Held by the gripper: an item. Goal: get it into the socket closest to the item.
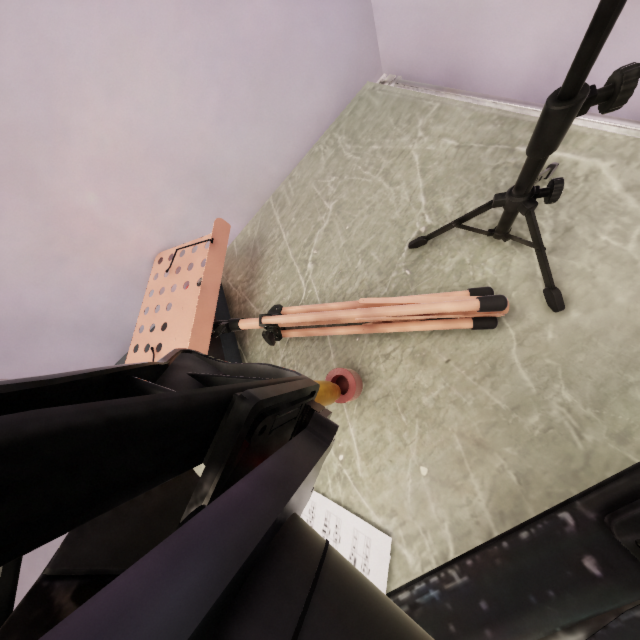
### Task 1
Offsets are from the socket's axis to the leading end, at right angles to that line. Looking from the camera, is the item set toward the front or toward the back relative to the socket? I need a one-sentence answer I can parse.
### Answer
It is set toward the back.
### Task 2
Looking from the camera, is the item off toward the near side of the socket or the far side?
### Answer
Far side
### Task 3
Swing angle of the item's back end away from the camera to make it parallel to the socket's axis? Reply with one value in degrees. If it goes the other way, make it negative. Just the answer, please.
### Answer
0
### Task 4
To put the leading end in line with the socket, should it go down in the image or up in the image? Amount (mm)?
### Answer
8.2 mm up
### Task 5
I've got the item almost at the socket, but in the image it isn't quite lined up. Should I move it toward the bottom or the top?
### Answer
top
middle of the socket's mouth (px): [339, 385]
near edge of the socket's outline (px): [348, 384]
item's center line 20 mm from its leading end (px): [327, 392]
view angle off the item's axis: 25°
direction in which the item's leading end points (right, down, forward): [0.47, 0.25, 0.85]
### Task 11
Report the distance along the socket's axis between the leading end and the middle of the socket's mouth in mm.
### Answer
Can't tell exactly from this far: about 0 to 17 mm. A closer look would help.
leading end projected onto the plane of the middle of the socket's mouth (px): [333, 391]
